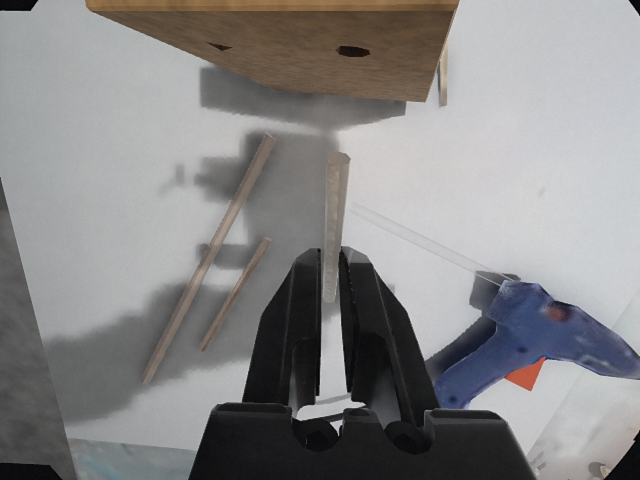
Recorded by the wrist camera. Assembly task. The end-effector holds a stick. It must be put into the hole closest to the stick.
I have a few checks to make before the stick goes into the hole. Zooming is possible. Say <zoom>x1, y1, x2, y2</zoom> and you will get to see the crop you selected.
<zoom>210, 0, 490, 280</zoom>
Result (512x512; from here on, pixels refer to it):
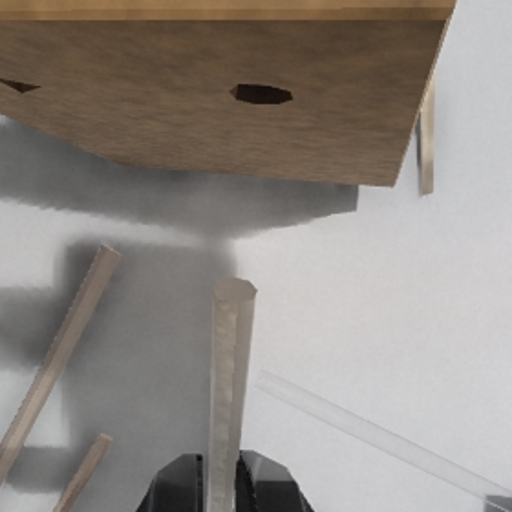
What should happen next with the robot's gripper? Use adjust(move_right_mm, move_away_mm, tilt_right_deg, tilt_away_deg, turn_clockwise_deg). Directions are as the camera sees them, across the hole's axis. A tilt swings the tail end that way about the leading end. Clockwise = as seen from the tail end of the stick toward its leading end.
adjust(-0.1, -1.6, -3, -29, 0)
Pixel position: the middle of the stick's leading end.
(234, 289)
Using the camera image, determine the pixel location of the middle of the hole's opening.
(260, 95)
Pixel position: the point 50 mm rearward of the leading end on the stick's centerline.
(221, 481)
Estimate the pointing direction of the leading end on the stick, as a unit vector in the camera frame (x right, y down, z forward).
[0.01, -0.64, -0.77]
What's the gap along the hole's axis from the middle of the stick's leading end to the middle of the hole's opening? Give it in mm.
23.9 mm
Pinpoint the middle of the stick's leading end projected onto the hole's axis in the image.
(234, 290)
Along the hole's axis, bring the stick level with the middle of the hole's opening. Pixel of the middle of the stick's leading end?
(260, 99)
